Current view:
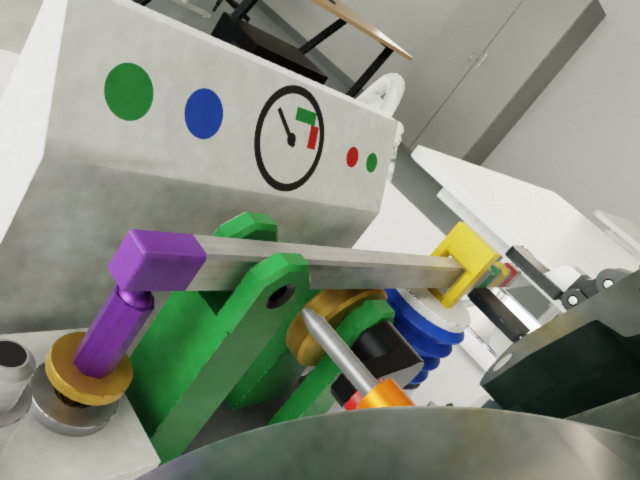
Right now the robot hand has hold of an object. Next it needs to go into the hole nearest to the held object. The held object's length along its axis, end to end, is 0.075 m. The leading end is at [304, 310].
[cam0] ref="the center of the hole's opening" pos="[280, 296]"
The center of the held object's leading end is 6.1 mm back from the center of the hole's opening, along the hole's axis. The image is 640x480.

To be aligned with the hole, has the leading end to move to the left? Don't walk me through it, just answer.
Yes
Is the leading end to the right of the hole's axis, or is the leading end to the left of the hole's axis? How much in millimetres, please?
Right, 3.2 mm
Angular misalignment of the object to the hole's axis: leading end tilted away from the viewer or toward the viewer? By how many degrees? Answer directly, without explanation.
Toward, 1 degree
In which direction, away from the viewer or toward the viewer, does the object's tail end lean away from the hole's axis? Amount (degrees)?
Away, 1 degree
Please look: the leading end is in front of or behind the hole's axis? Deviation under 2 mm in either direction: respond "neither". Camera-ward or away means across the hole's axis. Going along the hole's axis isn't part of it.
Behind
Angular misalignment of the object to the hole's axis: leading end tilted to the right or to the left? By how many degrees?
Left, 2 degrees
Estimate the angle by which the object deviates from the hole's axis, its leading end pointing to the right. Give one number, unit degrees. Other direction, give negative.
-2
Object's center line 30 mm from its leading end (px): [367, 385]
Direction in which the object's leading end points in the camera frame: [-0.60, -0.66, 0.45]
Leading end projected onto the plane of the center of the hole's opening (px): [293, 296]
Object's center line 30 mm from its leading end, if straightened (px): [364, 387]
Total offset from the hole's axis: 6.0 mm
